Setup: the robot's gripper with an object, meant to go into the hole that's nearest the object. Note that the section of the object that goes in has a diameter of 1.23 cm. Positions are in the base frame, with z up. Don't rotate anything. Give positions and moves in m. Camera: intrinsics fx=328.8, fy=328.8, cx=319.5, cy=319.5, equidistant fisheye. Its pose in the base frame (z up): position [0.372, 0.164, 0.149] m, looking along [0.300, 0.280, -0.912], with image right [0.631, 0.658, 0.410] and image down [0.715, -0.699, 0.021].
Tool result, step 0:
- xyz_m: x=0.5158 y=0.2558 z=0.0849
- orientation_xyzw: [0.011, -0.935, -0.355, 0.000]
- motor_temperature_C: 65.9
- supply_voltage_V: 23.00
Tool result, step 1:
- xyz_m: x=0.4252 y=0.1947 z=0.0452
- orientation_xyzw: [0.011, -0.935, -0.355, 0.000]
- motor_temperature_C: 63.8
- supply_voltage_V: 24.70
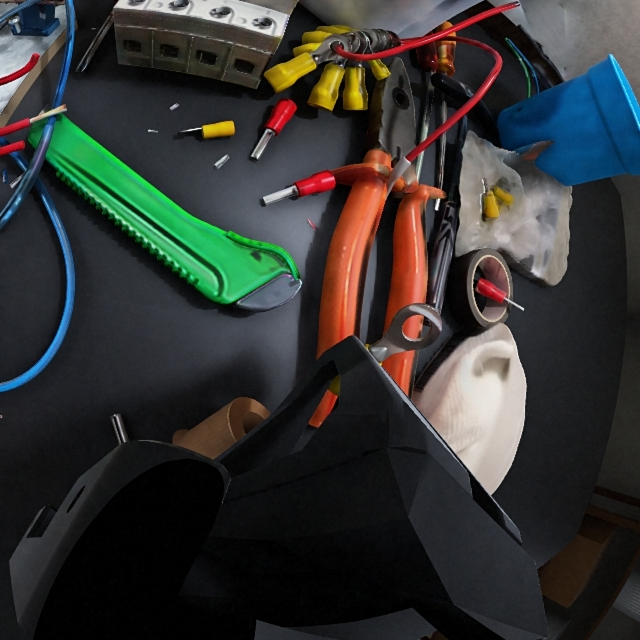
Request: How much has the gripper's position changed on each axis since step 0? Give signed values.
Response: x=-0.0906 y=-0.0611 z=-0.0397
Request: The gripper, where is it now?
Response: x=0.4252 y=0.1947 z=0.0452
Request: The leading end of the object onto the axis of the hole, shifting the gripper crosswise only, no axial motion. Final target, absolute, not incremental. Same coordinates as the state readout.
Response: x=0.4212 y=0.1896 z=0.0527
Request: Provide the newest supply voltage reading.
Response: 24.70 V
